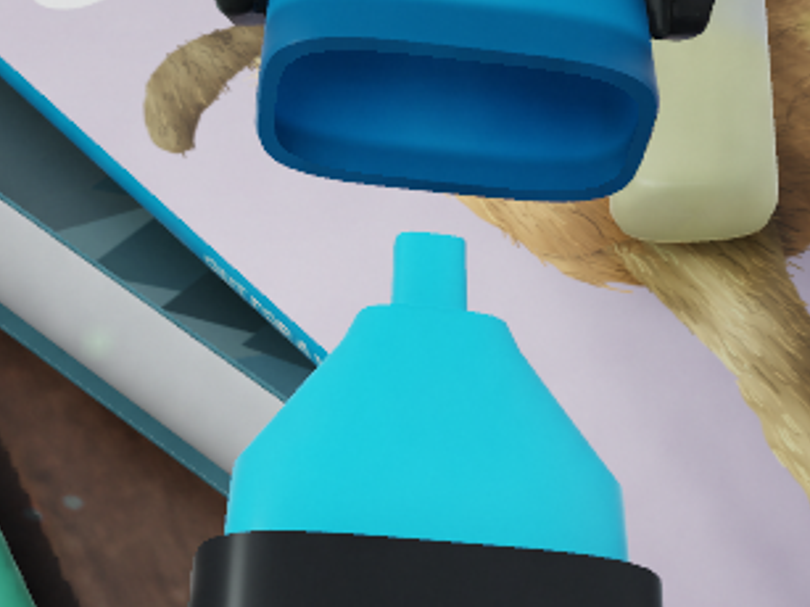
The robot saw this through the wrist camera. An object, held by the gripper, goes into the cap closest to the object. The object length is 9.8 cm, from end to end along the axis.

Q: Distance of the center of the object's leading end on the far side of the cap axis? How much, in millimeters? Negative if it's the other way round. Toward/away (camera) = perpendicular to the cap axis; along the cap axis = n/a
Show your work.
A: Leading end at [429, 232], cap at [455, 123]
Gap along the axis ≈ 9.3 mm
Pushed straight in, it lands at [430, 130]
Its miss has a component of 7.5 px away from the camera
Scale that way ≈ 10.8 px/mm
Offset = 7.5 / 10.8 = 0.7 mm
=> 0.7
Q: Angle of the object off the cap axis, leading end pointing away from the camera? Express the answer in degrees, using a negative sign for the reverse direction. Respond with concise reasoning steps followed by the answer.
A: If it were straight, the object would be seen about 47° from end-on
It's seen about 55° from end-on
Its rear end leans 55 - 47 = 8° away from the camera, so its leading end points towards the camera
=> -8
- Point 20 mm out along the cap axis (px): [457, 353]
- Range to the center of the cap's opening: 12.7 cm
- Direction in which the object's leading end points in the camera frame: [0.02, -0.88, 0.48]
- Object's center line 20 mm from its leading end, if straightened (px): [428, 484]
